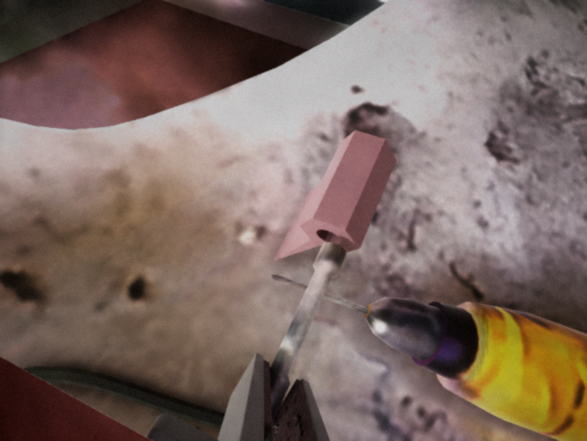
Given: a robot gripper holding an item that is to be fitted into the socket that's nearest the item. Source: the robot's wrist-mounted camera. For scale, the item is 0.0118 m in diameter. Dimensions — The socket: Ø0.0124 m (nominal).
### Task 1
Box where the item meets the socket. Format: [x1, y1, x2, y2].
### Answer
[280, 180, 430, 330]
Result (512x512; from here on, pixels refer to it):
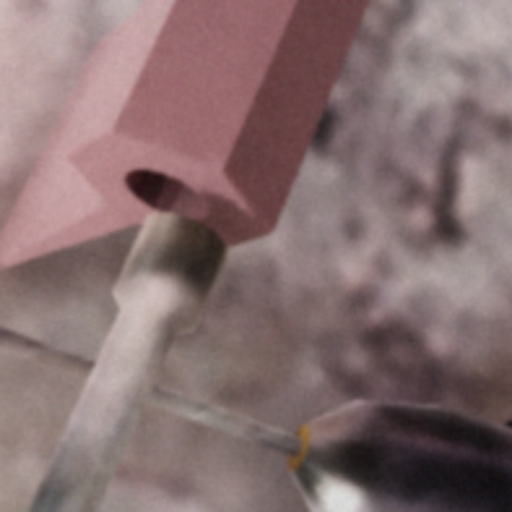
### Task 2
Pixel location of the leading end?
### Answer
(186, 236)
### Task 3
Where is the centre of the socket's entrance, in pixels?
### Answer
(166, 195)
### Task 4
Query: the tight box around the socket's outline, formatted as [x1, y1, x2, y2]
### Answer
[124, 169, 209, 219]
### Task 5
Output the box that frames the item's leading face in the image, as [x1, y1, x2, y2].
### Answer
[146, 212, 227, 260]
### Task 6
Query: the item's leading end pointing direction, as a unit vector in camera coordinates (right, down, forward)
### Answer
[0.42, -0.81, 0.41]
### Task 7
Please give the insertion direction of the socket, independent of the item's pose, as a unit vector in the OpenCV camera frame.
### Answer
[0.41, -0.82, 0.40]
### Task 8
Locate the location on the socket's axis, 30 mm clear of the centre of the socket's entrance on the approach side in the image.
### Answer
(78, 387)
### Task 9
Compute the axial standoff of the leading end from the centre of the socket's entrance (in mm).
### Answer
5.7 mm
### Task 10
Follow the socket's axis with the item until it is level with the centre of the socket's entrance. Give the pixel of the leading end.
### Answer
(202, 201)
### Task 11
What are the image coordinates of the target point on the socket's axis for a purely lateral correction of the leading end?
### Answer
(150, 229)
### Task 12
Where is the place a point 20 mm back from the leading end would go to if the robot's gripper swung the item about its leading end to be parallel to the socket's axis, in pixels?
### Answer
(128, 368)
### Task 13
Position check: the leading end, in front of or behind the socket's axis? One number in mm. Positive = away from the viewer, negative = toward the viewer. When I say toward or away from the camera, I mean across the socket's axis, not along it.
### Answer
-3.2
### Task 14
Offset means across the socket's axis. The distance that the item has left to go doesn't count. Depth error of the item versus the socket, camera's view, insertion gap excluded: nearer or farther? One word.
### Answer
nearer
